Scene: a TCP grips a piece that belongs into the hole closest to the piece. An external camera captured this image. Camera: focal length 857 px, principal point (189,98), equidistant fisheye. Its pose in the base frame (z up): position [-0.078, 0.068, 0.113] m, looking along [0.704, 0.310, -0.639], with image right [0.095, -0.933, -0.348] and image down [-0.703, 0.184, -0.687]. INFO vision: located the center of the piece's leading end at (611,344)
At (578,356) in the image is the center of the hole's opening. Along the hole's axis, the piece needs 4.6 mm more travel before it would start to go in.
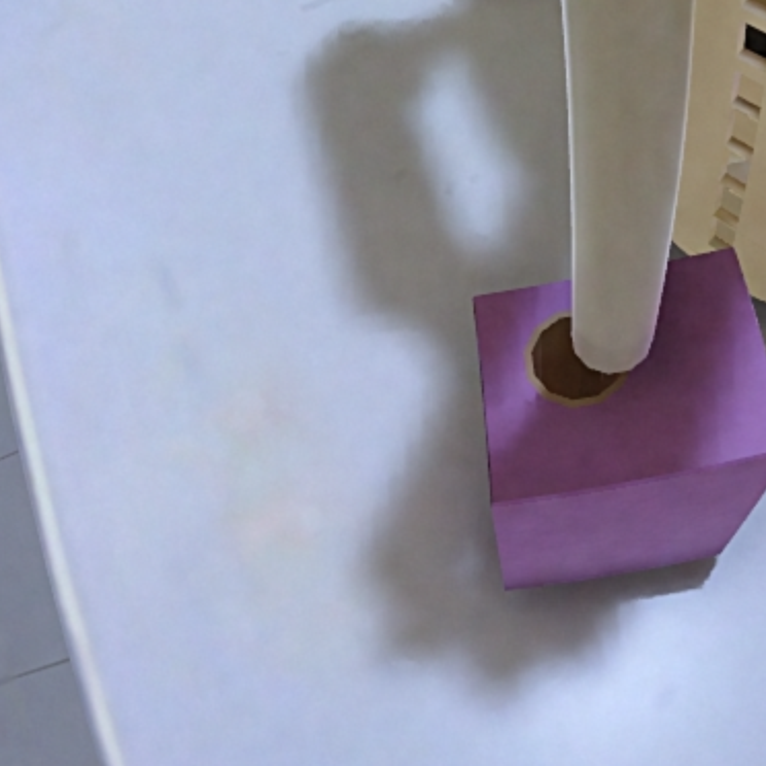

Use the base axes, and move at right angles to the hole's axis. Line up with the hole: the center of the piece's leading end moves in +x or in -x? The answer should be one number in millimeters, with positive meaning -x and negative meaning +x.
-1.8

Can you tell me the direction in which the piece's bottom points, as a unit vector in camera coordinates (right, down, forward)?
[0.33, 0.71, 0.62]

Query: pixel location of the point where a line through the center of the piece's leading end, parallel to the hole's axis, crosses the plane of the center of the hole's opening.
(608,367)

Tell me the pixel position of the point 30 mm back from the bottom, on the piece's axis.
(628,107)

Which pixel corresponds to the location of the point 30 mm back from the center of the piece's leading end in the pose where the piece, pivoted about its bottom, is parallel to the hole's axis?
(625,116)

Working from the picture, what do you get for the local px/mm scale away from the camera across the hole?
9.4

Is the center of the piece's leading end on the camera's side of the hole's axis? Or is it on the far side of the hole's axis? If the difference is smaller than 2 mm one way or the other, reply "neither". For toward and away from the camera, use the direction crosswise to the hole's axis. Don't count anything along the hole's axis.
neither

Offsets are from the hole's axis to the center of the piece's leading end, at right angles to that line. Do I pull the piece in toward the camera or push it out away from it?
Push it out away from the camera, 1.1 mm.

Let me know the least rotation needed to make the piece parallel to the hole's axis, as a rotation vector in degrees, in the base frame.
[-1, -1, 0]

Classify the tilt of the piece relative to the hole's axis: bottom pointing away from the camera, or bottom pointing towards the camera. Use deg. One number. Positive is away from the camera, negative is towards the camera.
-2

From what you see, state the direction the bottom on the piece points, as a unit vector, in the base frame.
[-0.02, 0.01, -1.00]

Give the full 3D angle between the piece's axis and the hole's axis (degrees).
2°
